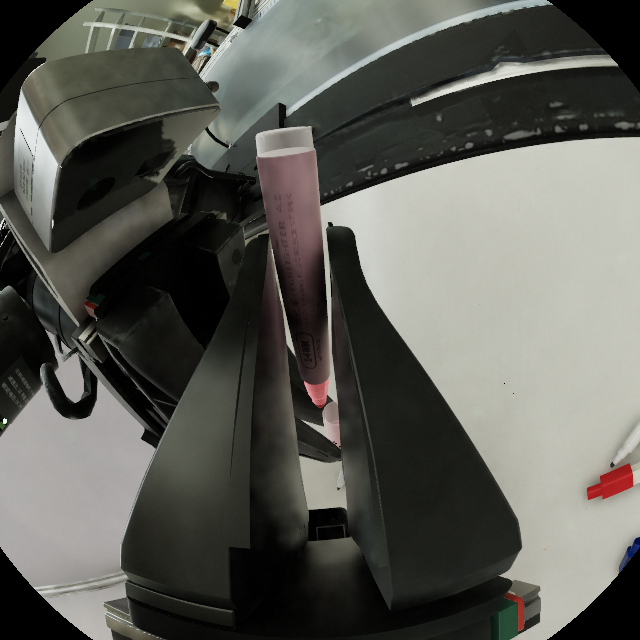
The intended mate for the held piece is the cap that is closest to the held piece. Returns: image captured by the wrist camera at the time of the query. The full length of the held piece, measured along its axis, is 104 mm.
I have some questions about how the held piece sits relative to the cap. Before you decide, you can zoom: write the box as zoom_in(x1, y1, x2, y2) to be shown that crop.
zoom_in(270, 350, 370, 450)
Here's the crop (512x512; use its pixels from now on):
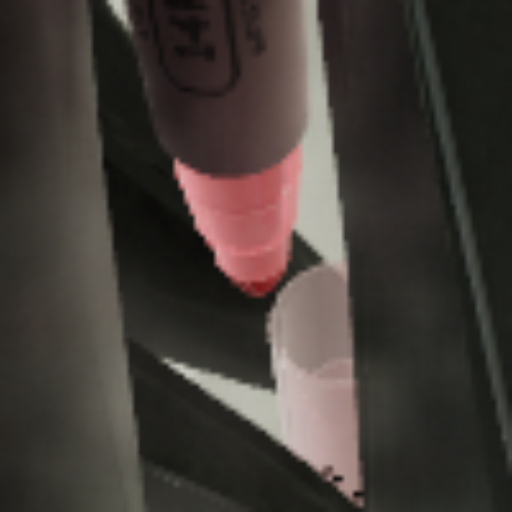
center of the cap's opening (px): (342, 323)
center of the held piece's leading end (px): (256, 288)
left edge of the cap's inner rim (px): (279, 330)
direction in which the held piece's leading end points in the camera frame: [0.07, 0.72, 0.69]
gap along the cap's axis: 0.9 mm
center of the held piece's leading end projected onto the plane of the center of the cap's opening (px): (257, 293)
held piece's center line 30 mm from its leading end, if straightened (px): (224, 86)

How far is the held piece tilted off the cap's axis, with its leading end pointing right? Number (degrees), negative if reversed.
-0.2

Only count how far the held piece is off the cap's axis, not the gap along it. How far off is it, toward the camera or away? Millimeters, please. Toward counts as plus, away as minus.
-3.9 mm

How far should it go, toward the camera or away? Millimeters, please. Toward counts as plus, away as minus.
+3.9 mm

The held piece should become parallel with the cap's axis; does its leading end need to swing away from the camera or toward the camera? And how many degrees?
toward, 0.2°
